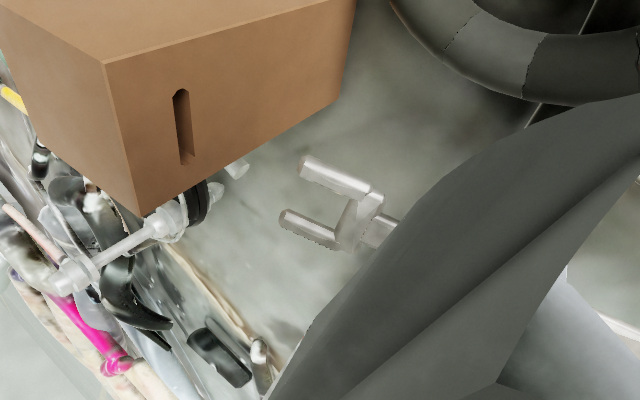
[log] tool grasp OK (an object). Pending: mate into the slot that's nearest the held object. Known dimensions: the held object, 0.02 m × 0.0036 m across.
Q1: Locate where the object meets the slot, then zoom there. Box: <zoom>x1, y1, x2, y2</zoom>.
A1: <zoom>120, 0, 440, 320</zoom>
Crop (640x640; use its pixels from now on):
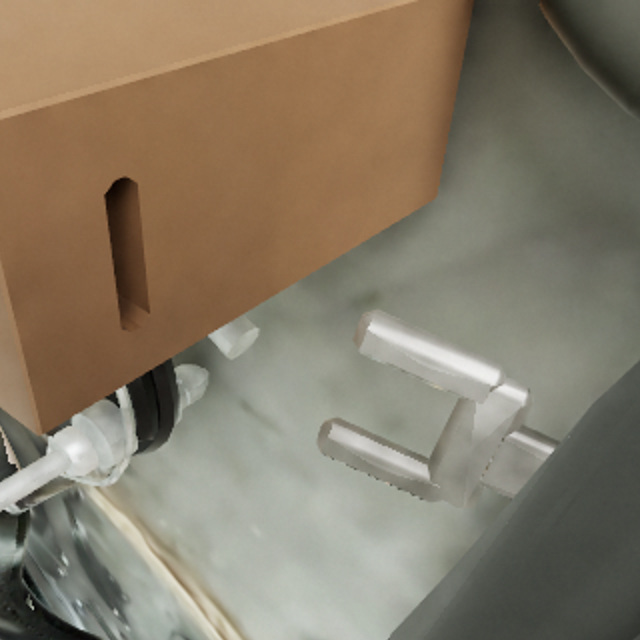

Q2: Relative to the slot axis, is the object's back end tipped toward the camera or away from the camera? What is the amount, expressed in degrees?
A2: Away, 19°

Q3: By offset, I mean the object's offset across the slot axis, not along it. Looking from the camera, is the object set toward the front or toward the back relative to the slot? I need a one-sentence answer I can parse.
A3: It is set toward the back.

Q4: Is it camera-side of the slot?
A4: No.

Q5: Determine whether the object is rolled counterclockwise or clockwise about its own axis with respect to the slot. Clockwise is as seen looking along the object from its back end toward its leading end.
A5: Clockwise

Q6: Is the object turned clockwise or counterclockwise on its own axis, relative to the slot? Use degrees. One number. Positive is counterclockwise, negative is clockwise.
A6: -8

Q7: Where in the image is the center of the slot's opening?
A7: (129, 259)

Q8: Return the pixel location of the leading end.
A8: (338, 381)

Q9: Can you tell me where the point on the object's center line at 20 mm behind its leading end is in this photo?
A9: (507, 458)

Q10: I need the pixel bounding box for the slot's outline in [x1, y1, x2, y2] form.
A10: [104, 177, 150, 331]

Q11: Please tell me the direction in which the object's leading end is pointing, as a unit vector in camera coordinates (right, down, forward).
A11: [-0.91, -0.41, 0.02]

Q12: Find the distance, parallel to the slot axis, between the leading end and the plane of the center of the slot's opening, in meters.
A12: 0.0302 m

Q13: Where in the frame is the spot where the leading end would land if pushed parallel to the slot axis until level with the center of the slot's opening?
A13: (144, 265)

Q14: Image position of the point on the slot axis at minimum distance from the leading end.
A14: (327, 378)

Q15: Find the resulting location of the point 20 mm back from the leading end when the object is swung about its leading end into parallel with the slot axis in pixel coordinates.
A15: (495, 476)
